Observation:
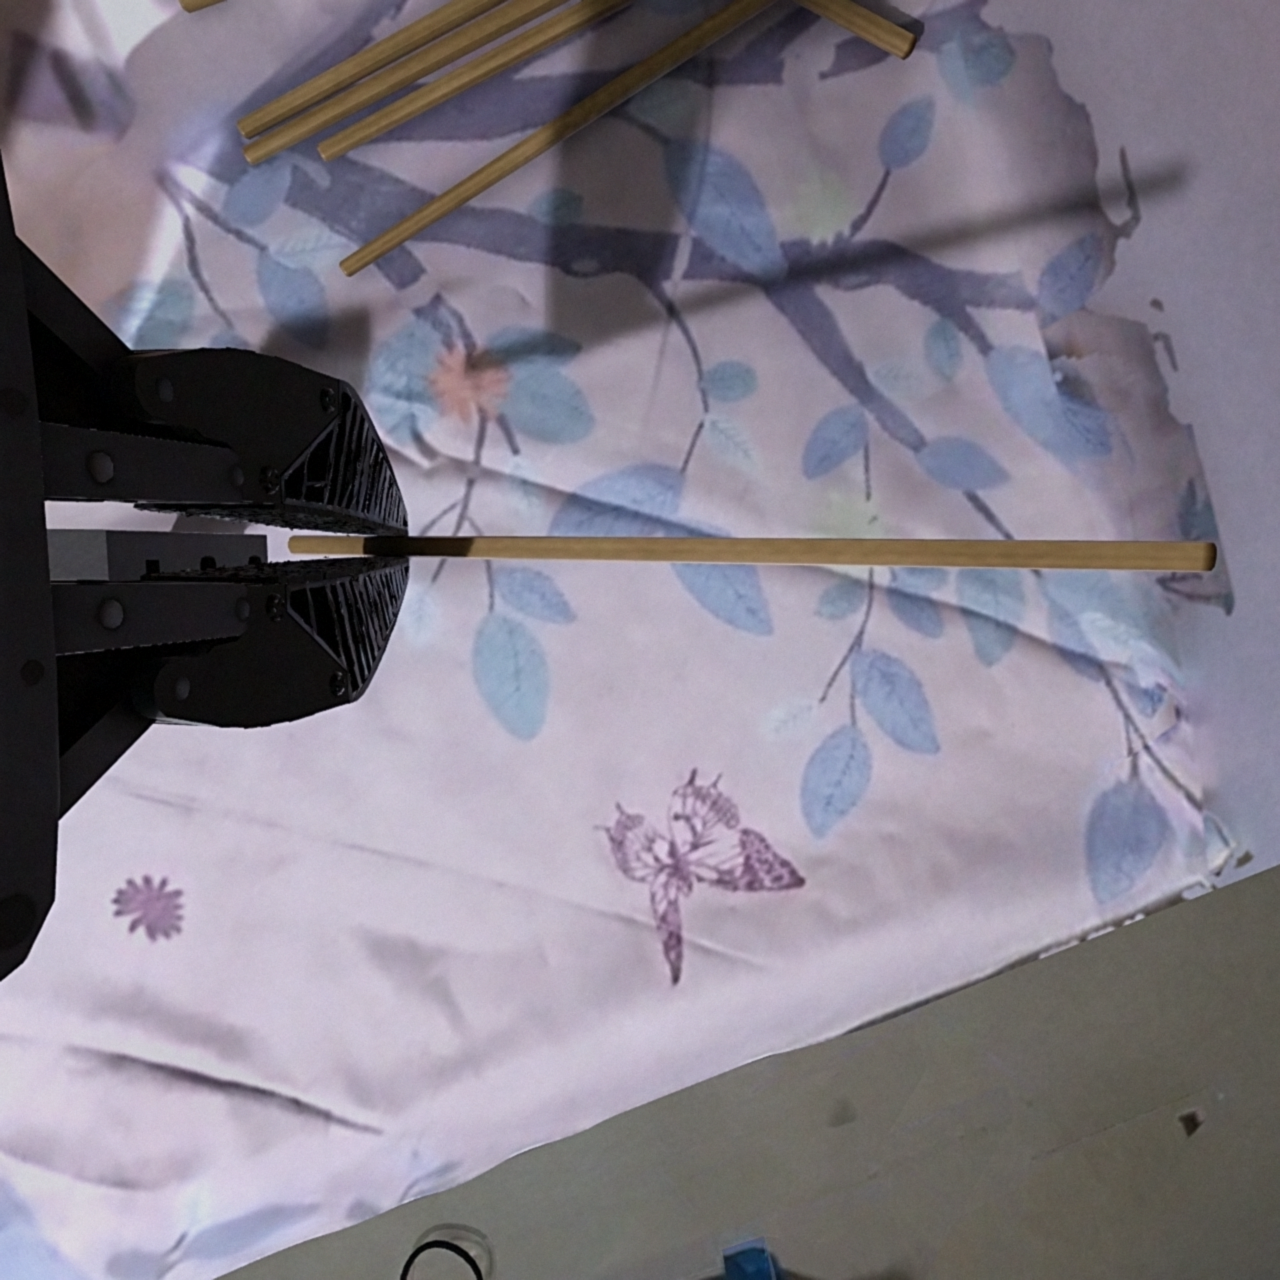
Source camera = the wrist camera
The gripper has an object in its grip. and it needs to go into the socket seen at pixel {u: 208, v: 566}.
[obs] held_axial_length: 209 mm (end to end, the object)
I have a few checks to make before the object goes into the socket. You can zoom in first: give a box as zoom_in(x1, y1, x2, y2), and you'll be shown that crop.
zoom_in(130, 410, 400, 680)
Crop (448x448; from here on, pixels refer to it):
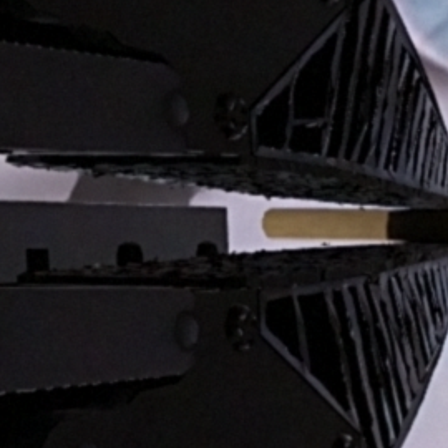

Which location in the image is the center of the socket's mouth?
[130, 260]

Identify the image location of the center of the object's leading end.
[269, 224]

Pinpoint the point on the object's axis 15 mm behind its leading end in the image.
[350, 225]

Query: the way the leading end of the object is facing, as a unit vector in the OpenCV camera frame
[-0.96, -0.04, 0.27]

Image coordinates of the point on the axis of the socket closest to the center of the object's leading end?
[295, 264]

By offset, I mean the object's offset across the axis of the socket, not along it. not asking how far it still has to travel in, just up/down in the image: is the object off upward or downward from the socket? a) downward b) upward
b

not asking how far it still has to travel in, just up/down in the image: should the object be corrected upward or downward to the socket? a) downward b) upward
a

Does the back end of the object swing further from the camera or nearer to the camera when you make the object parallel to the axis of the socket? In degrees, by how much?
5 deg further

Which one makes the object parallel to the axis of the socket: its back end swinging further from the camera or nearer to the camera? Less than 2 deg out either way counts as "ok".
Further

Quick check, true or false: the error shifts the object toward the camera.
True
